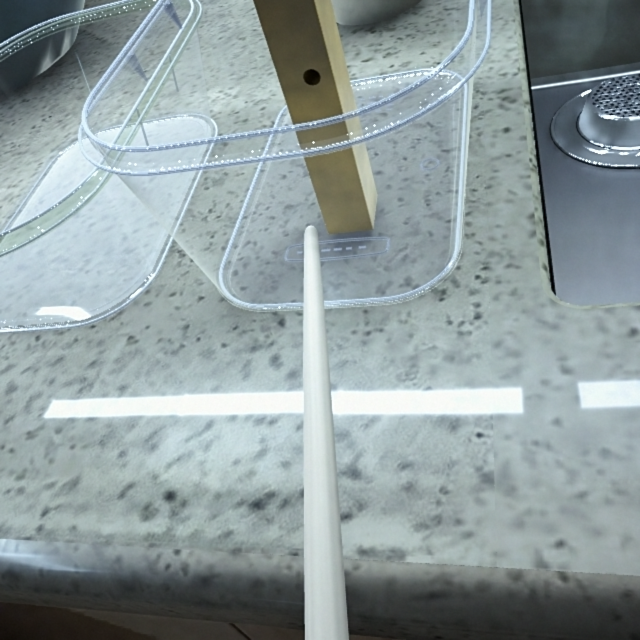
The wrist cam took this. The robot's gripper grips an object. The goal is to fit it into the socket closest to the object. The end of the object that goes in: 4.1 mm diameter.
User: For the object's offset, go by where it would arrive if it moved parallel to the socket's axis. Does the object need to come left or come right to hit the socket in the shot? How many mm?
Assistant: Left, 10.2 mm

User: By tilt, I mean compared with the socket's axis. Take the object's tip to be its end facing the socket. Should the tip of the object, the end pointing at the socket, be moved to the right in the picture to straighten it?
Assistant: Yes

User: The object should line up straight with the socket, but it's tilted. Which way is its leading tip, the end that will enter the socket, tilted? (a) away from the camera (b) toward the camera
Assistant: a

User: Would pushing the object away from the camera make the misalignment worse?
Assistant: Yes

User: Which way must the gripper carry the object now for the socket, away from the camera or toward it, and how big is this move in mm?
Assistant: Toward the camera, 7.1 mm.
